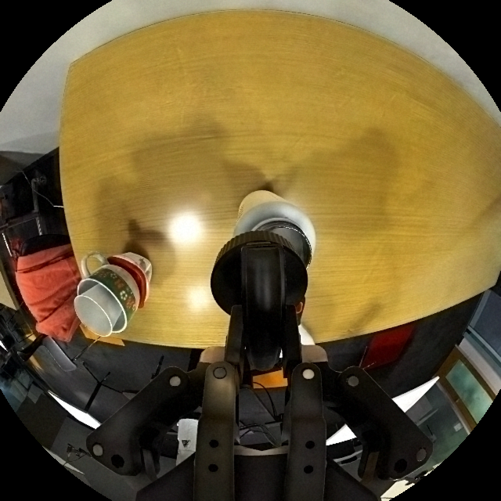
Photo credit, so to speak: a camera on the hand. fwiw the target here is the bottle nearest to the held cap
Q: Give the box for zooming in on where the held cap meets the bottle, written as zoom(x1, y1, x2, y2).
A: zoom(170, 180, 340, 350)
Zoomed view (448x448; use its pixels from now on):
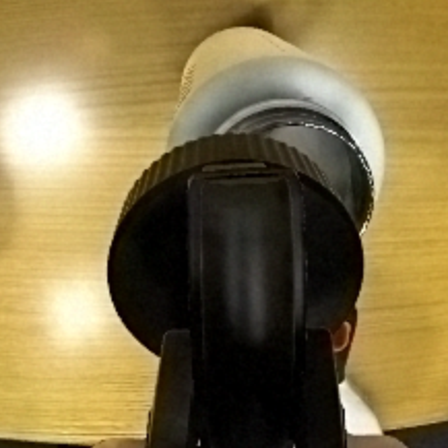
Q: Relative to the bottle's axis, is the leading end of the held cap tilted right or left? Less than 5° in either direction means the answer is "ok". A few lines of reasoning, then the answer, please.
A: Leading end at x=232, y=241
50 mm back along its center line: x=244, y=356
If it were straight, that would be at x=246, y=347
The difference has a component of 3.9 px left
At about 4.67 px/mm, that's 3.9 / 4.67 = 0.8 mm
Its rear end leans asin(0.8 / 50) = 1° that way, so its leading end points right
=> ok
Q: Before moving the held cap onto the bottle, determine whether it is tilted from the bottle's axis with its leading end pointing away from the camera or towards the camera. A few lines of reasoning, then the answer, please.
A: If it were straight, the held cap would be seen about 27° from end-on
It's seen about 30° from end-on
Its rear end leans 30 - 27 = 3° away from the camera, so its leading end points towards the camera
=> Towards
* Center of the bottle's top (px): x=291, y=205
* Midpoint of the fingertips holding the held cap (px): x=249, y=359
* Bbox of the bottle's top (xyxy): [204, 120, 375, 279]
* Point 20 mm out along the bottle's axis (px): x=302, y=231
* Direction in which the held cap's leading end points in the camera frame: [-0.02, -0.40, 0.91]
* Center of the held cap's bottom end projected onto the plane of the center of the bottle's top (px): x=229, y=213
